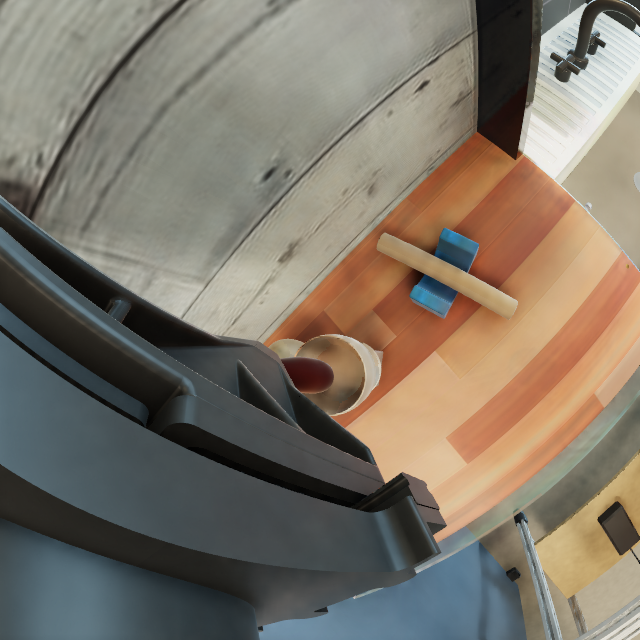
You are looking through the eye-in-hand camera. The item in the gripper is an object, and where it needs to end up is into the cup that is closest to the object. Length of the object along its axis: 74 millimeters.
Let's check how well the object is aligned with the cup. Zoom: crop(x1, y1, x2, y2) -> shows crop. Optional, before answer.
crop(240, 300, 390, 450)
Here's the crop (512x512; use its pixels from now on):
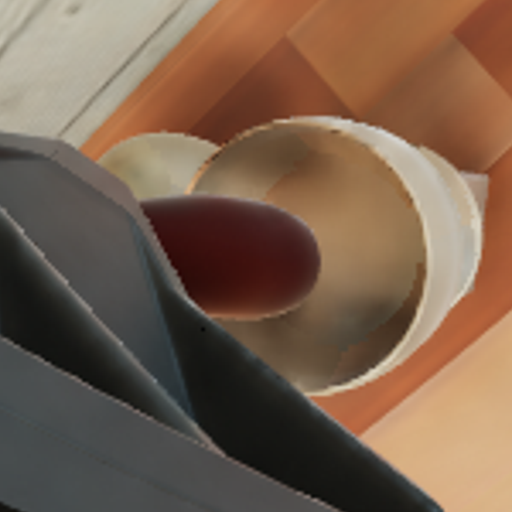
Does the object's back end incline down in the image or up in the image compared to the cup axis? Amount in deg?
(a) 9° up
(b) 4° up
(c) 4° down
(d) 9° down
a
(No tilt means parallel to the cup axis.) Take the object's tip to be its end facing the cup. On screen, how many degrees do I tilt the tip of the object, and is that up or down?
9°, up
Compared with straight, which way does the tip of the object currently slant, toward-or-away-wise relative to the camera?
Toward the camera
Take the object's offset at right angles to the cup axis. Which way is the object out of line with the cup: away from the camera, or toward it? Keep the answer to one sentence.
It is out of line away from the camera.
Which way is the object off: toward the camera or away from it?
Away from the camera, 2.2 mm.
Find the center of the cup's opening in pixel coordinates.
[294, 259]
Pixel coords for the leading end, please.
[277, 262]
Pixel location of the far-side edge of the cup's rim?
[179, 286]
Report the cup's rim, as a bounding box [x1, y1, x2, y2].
[176, 126, 424, 389]
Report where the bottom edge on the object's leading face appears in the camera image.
[285, 313]
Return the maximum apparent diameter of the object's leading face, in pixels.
103 px
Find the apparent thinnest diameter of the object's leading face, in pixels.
90 px
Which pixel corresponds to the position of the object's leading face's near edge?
[322, 250]
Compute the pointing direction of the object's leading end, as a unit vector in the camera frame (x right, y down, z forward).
[0.49, 0.20, 0.85]
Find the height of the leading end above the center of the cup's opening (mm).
2.5 mm
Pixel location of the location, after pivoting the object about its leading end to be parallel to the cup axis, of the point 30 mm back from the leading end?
[196, 281]
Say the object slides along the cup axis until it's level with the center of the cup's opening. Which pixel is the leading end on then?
[282, 261]
